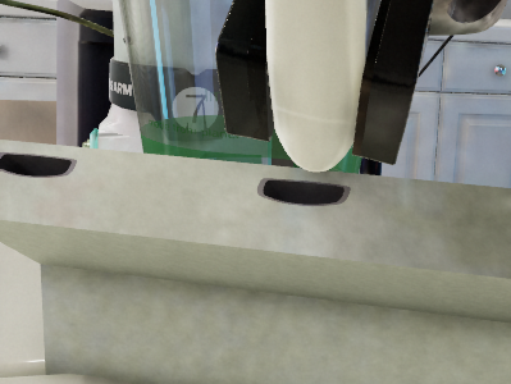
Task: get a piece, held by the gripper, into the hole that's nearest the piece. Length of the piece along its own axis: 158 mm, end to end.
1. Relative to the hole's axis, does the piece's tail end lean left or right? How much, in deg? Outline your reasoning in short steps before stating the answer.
Leading end at [314, 167]
30 mm back along its center line: [314, 81]
If it were straight, that would be at [259, 79]
The difference has a component of 53.0 px right
At about 7.12 px/mm, that's 53.0 / 7.12 = 7.4 mm
Its tail end leans asin(7.4 / 30) = 14° that way, so its leading end points left
So: 14 deg right

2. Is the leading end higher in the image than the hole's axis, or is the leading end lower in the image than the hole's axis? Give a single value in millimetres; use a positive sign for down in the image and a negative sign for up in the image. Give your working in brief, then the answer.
Leading end at [314, 167], hole at [302, 193]
Gap along the axis ≈ 8.1 mm
Pushed straight in, it lands at [325, 186]
Its miss has a component of 5.6 px up in the image
Scale that way ≈ 5.18 px/mm
Offset = 5.6 / 5.18 = 1.1 mm
So: -1.1

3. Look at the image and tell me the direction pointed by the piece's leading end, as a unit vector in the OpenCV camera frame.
[-0.11, 0.34, 0.94]

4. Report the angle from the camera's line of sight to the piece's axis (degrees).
23

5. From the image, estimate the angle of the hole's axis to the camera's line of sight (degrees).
27
